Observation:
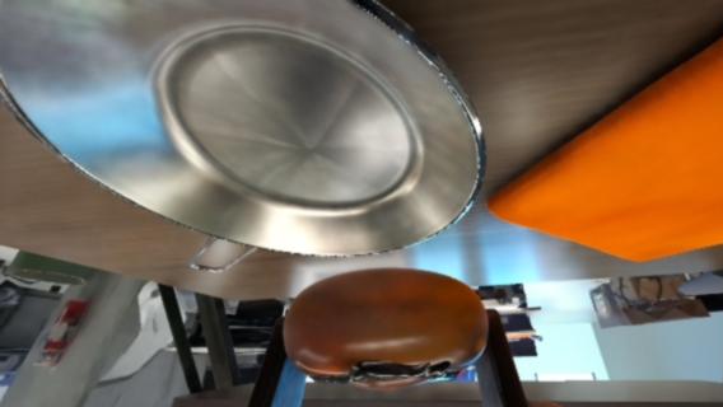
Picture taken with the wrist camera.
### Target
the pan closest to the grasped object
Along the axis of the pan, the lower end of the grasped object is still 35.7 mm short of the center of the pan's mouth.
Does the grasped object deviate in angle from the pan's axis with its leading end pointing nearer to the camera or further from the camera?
further
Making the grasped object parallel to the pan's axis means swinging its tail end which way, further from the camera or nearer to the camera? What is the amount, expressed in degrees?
further, 5°
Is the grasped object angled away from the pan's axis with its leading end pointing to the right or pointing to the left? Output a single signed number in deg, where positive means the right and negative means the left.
0
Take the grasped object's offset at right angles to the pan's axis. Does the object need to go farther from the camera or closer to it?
Closer to the camera, by 4.4 mm.
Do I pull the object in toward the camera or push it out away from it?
Pull it in toward the camera, 4.4 mm.
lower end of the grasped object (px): (388, 294)
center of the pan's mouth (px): (301, 194)
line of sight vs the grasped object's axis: 72°
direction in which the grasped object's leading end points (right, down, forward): [-0.04, -0.85, 0.53]
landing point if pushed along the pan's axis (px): (389, 211)
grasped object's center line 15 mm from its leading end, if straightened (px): (387, 338)
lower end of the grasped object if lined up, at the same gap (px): (282, 287)
